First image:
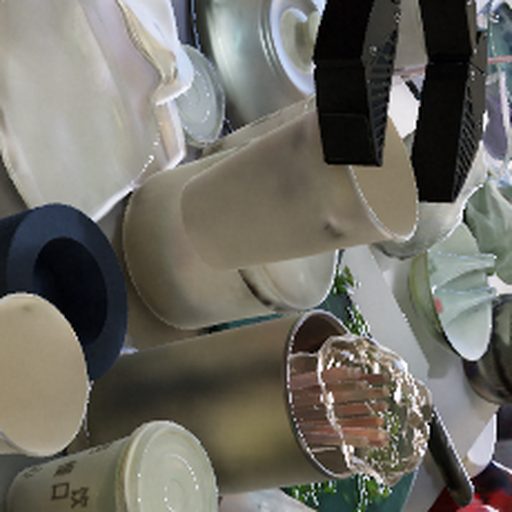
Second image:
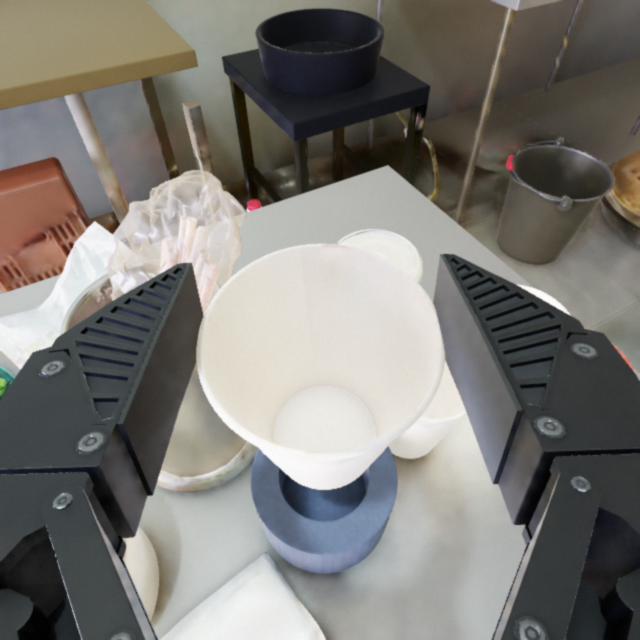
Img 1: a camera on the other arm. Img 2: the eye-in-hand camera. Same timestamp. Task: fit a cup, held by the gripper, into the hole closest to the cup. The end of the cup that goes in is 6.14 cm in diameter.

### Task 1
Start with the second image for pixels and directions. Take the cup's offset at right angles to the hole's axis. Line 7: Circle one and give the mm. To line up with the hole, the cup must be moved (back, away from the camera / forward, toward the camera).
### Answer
Back, away from the camera, 17.3 mm
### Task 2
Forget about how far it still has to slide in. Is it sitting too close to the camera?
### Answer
Yes
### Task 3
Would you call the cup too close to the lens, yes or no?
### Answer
Yes
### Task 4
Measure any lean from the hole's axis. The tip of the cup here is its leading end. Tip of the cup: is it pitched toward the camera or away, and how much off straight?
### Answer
Away, 6°
